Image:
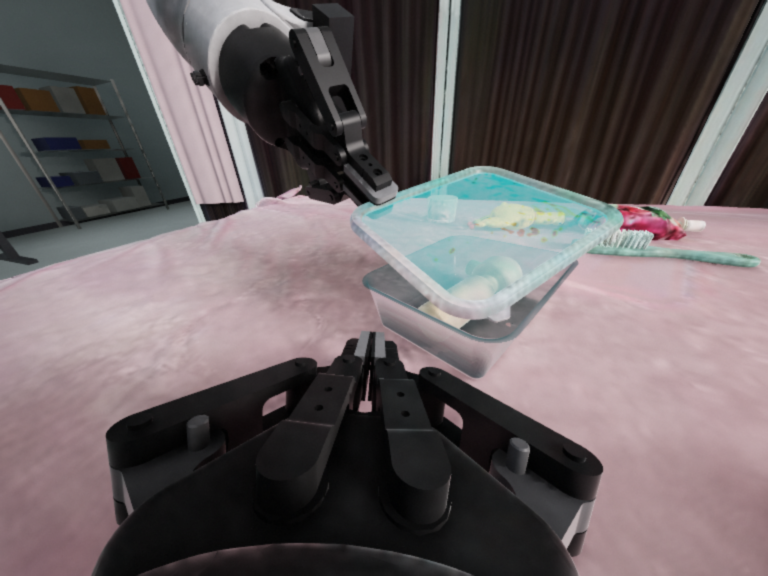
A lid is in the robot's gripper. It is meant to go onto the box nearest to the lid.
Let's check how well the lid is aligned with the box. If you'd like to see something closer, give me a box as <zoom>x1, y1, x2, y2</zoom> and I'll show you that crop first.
<zoom>280, 100, 710, 530</zoom>
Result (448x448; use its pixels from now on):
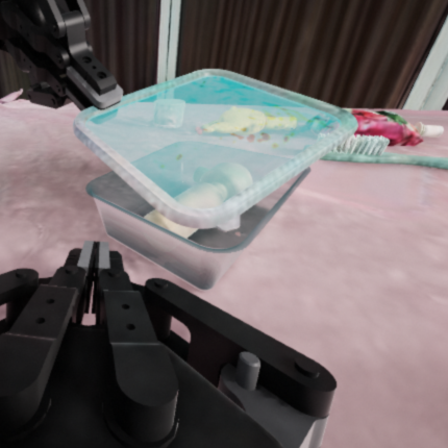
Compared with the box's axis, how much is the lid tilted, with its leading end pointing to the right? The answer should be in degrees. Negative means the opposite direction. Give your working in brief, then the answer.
Leading end at (209, 126)
10 mm back along its center line: (213, 111)
If it were straight, that would be at (211, 110)
The difference has a component of 2.1 px to the right
At about 1.73 px/mm, that's 2.1 / 1.73 = 1.2 mm
Its rear end leans asin(1.2 / 10) = 7° that way, so its leading end points to the left
=> -7
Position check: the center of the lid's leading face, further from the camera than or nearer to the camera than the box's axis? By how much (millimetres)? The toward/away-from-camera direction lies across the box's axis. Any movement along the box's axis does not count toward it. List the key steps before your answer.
Leading end at (209, 126), box at (200, 175)
Gap along the axis ≈ 39.5 mm
Pushed straight on, it lands at (201, 181)
Its miss has a component of 6.3 px nearer to the camera
Scale that way ≈ 0.58 px/mm
Offset = 6.3 / 0.58 = 10.9 mm
=> nearer, 10.9 mm
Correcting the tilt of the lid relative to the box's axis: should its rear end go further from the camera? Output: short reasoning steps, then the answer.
If it were straight, the lid would be seen about 75° from end-on
It's seen about 61° from end-on
Its rear end leans 75 - 61 = 14° nearer to the camera, so its leading end points further from the camera
=> yes
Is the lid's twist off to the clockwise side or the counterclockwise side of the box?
clockwise
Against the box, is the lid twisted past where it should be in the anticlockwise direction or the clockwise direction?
clockwise
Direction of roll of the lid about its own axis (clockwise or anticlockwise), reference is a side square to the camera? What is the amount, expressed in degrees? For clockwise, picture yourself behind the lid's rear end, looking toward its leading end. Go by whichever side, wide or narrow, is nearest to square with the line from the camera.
clockwise, 30°
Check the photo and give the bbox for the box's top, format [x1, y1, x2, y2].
[85, 140, 308, 253]
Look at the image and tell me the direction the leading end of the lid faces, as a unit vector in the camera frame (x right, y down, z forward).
[0.01, 0.70, 0.71]
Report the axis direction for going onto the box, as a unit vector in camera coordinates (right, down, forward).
[0.04, 0.87, 0.49]
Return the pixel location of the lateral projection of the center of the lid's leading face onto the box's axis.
(207, 121)
